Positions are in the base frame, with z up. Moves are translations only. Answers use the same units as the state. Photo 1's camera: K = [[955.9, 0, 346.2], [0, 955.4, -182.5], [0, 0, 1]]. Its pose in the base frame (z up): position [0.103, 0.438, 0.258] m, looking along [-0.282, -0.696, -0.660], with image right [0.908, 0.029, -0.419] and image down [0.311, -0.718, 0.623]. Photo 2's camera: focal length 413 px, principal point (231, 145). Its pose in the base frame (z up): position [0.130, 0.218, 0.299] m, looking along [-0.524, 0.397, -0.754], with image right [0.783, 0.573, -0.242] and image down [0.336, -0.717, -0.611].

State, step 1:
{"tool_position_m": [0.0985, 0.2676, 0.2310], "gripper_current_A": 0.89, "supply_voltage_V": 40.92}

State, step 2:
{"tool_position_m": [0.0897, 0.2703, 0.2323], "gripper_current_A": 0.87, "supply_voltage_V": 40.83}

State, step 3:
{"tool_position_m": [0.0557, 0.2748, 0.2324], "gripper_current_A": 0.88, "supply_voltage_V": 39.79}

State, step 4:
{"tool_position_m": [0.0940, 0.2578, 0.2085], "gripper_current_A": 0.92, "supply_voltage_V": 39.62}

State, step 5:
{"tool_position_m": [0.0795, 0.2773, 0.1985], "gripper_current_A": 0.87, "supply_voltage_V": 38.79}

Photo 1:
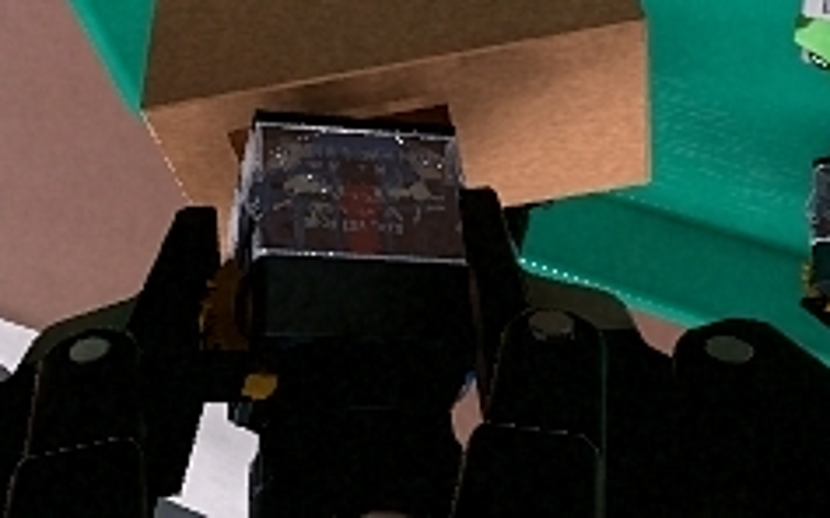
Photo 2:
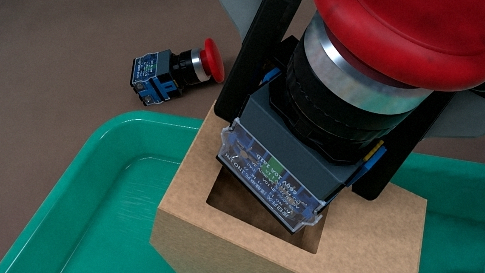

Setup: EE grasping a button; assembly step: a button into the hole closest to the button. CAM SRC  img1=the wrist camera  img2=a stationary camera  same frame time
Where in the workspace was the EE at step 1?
[0.0985, 0.2676, 0.2310]

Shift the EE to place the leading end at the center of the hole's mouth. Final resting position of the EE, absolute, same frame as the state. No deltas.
[0.0800, 0.2718, 0.1944]
